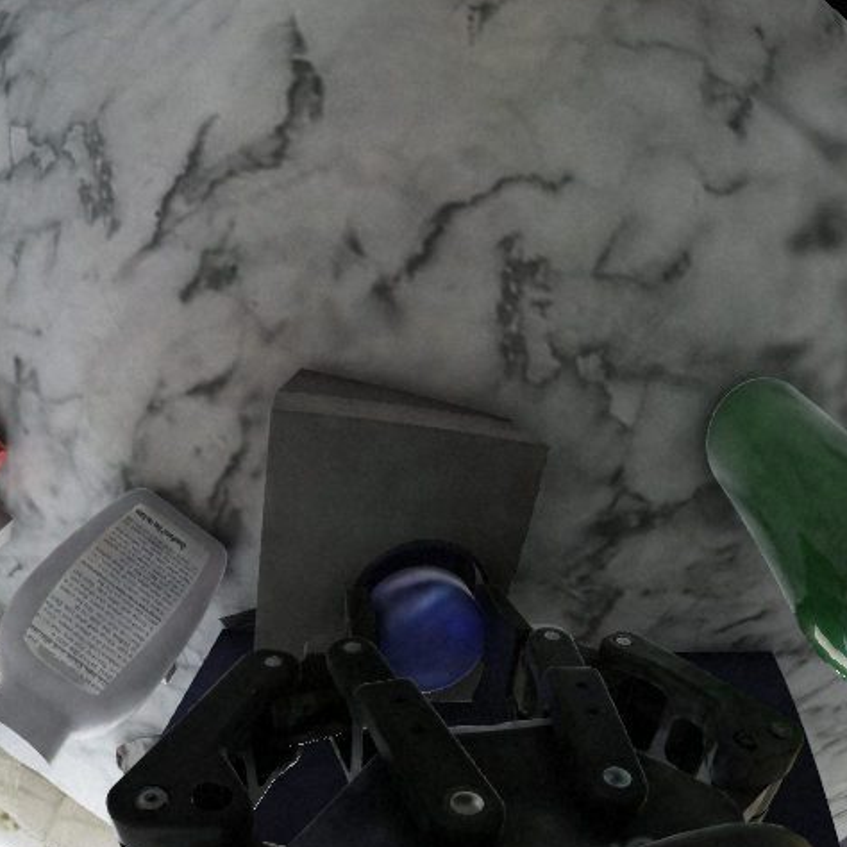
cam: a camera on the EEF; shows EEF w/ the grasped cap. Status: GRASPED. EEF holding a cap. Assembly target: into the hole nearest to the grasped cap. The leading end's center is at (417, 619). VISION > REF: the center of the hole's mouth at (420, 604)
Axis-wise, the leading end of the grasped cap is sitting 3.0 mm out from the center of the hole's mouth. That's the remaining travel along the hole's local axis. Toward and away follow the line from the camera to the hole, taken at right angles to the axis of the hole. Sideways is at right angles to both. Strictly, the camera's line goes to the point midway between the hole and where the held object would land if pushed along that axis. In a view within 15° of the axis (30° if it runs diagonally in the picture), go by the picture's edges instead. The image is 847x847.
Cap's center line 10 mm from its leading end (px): (423, 634)
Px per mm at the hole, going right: 3.0
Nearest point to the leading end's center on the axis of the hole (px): (422, 609)
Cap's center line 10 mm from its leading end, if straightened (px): (423, 636)
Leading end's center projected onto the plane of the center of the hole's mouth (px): (416, 614)

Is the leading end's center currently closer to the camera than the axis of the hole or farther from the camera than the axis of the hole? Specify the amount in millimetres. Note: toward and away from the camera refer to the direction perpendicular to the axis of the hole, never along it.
3.1 mm farther

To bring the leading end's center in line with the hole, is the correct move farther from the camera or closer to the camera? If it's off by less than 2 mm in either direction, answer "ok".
Closer

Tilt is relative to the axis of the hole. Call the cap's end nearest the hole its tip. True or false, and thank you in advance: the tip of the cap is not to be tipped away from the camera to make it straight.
True

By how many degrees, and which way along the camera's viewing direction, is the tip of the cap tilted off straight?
5° away from the camera
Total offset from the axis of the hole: 3.9 mm
